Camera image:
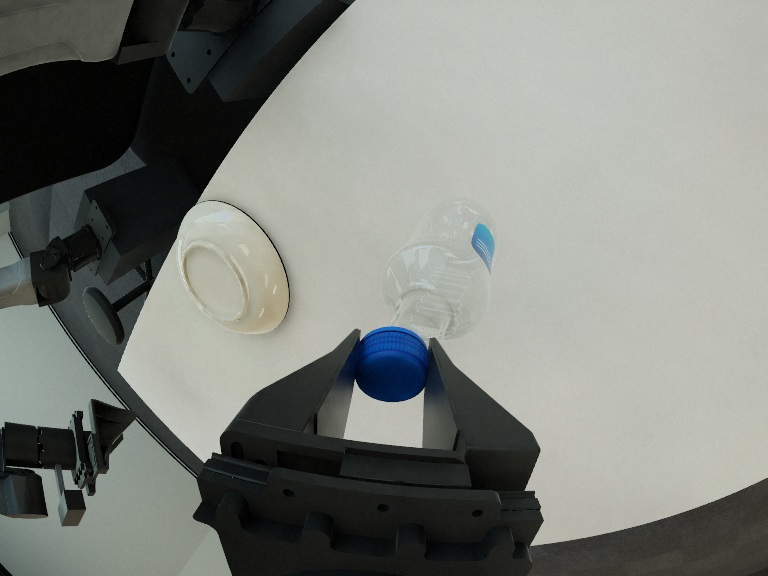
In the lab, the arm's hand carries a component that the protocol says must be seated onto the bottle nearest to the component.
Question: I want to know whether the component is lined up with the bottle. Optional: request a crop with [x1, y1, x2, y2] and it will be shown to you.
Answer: [340, 270, 460, 390]
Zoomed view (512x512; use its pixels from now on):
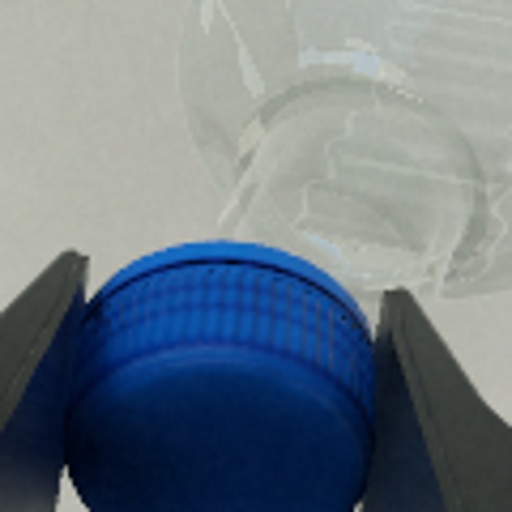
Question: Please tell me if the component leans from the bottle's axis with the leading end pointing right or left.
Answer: Left
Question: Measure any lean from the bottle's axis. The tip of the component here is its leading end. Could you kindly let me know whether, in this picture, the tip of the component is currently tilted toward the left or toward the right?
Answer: The tip is tilted toward the left.
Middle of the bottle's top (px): (321, 272)
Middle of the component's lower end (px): (224, 358)
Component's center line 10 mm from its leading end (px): (220, 424)
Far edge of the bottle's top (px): (282, 348)
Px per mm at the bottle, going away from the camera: 6.7
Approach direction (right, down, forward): [0.34, -0.49, 0.80]
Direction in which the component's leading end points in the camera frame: [0.06, -0.52, 0.85]
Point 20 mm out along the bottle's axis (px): (268, 384)
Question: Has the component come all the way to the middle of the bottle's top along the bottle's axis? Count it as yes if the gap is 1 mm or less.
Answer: No
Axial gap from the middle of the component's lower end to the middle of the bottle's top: 18 mm
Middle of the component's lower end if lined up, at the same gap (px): (274, 372)
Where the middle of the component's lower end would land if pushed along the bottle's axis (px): (275, 260)
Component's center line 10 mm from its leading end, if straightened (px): (191, 419)
